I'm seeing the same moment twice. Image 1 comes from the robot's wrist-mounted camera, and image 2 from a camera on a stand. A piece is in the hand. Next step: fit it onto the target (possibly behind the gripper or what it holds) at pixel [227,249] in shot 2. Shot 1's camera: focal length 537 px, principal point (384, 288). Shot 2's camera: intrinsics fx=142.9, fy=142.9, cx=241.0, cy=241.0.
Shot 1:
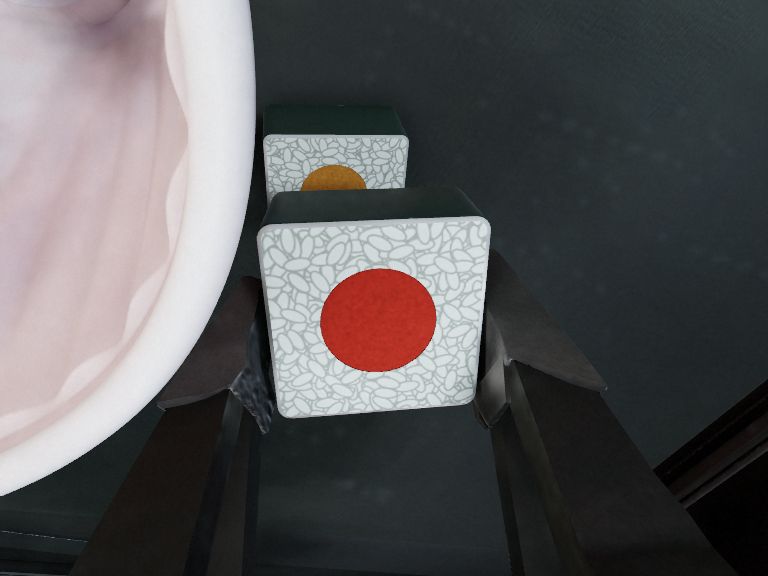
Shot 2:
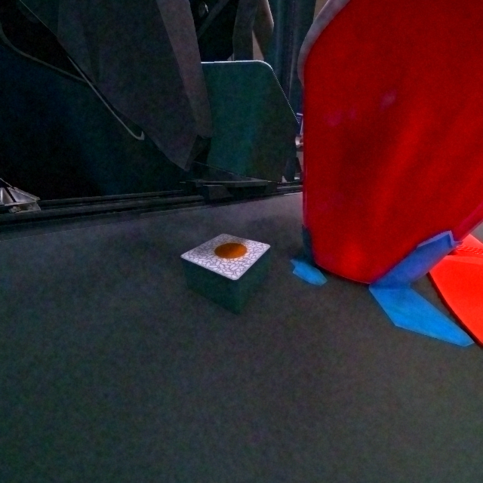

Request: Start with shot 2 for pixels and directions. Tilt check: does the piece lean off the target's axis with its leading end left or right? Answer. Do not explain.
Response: left
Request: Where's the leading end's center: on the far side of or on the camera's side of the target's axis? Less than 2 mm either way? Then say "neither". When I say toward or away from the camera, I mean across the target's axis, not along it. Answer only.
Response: camera's side
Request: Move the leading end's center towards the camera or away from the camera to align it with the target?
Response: away
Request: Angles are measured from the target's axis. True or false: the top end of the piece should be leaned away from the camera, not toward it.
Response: True
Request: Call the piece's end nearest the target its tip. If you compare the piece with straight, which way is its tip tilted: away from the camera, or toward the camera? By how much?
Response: Away from the camera, 5 degrees
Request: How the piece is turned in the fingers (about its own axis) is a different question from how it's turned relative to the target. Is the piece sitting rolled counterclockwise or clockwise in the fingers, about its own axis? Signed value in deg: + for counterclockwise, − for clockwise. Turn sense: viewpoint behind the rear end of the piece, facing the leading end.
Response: -1
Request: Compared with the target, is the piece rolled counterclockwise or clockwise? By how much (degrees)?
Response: counterclockwise, 3°
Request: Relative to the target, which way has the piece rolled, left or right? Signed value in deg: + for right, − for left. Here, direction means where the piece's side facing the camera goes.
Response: 3
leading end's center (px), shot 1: (371, 276)
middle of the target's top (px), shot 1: (336, 201)
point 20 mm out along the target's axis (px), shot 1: (344, 243)
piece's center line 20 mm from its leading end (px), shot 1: (376, 321)
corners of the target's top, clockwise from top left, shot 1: (261, 135), (411, 135), (398, 256), (270, 261)
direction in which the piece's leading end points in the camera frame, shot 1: [-0.07, -0.40, 0.91]
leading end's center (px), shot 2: (226, 168)
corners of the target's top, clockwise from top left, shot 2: (177, 255), (223, 232), (272, 244), (236, 280)
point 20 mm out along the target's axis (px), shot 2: (224, 214)
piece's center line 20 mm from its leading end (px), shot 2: (237, 104)
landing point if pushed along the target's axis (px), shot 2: (231, 254)
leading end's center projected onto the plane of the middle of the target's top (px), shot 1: (349, 184)
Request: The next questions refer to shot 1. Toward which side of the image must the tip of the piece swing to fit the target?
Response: Left
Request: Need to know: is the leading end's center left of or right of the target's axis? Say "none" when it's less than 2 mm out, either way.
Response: right
